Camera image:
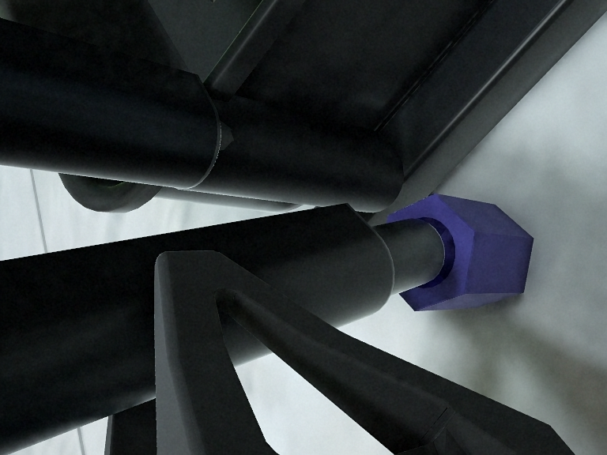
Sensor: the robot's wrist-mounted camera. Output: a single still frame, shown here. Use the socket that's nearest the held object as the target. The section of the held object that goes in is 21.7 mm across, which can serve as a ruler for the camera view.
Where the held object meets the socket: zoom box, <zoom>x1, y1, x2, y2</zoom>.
<zoom>250, 150, 510, 410</zoom>
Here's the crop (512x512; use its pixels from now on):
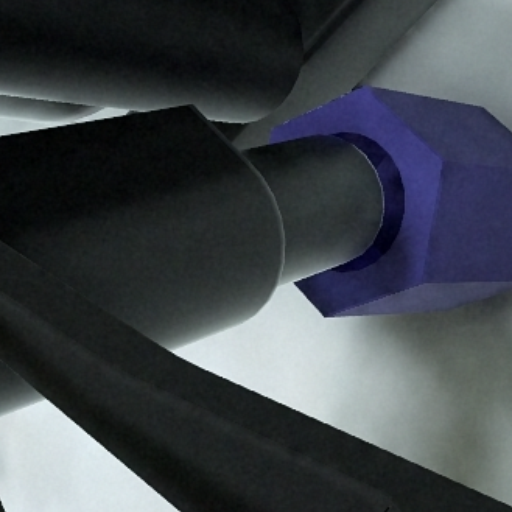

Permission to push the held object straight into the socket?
Not yet. Swing the held object's tail end 11 degrees toward the top of the picture, pivoting on its leading end. Then push it straight in.

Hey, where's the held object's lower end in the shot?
[329, 198]

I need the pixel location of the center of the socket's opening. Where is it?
[342, 201]

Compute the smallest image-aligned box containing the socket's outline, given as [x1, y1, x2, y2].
[285, 132, 404, 271]

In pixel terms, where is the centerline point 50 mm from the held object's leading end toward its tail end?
[133, 254]

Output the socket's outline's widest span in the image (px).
140 px

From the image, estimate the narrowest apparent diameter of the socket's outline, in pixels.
119 px

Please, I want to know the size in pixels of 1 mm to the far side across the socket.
5.1

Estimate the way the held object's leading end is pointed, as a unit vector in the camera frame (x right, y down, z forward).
[0.66, -0.13, 0.74]

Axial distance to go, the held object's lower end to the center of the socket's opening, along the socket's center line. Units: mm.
5 mm

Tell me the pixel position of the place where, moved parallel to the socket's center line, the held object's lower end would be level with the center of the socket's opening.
[345, 199]
